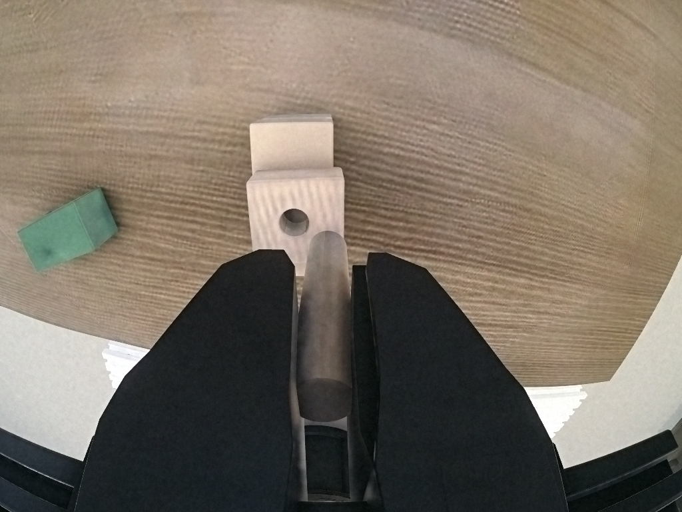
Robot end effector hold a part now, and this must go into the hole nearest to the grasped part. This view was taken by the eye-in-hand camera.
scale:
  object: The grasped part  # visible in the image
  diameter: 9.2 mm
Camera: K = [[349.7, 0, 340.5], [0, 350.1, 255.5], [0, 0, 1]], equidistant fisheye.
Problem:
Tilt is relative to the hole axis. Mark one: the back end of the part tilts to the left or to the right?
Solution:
left
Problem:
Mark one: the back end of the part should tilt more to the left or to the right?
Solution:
right
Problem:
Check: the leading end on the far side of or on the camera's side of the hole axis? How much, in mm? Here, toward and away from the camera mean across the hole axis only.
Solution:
camera's side, 5.1 mm
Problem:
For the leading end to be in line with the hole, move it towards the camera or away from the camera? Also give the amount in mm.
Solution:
away, 5.1 mm
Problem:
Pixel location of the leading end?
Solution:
(327, 247)
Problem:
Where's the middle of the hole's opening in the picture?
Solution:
(294, 223)
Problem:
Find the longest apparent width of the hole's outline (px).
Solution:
30 px
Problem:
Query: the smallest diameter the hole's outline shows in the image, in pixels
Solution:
28 px
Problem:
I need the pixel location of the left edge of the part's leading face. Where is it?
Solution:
(309, 245)
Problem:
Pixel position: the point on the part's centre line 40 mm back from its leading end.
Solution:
(323, 362)
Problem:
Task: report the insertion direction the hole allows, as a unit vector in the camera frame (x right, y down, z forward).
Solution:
[-0.04, -0.45, 0.89]
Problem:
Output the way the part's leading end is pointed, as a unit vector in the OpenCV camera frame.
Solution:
[-0.02, -0.44, 0.90]
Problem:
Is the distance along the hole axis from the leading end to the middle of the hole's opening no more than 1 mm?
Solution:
no
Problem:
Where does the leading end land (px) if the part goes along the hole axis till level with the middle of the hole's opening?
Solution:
(327, 211)
